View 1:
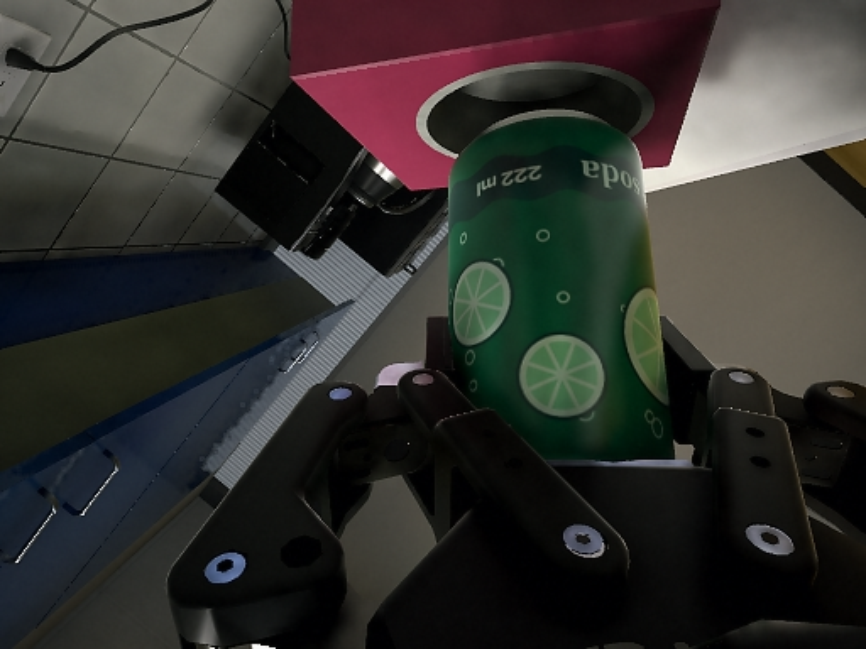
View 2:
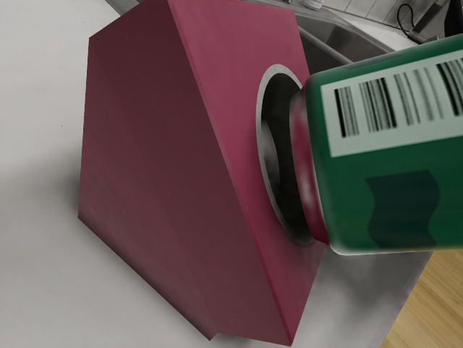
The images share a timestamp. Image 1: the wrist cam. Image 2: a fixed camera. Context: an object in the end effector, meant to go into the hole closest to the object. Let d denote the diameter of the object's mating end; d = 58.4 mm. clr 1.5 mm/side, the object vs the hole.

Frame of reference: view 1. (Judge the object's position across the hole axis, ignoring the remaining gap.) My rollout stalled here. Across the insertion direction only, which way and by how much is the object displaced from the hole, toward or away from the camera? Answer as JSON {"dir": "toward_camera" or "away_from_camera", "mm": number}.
{"dir": "away_from_camera", "mm": 12.6}
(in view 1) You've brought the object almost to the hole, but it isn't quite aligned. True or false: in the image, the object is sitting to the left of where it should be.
False
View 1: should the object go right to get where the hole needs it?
no
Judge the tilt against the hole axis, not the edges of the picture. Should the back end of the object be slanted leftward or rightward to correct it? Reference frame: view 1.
It should be slanted leftward.
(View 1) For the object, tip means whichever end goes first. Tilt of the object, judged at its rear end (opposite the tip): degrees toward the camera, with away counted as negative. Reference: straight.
12°
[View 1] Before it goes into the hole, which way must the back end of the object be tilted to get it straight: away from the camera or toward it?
The back end must be tilted 12° away from the camera.
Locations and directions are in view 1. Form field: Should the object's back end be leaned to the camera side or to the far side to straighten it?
The back end should be leaned 12° to the far side.
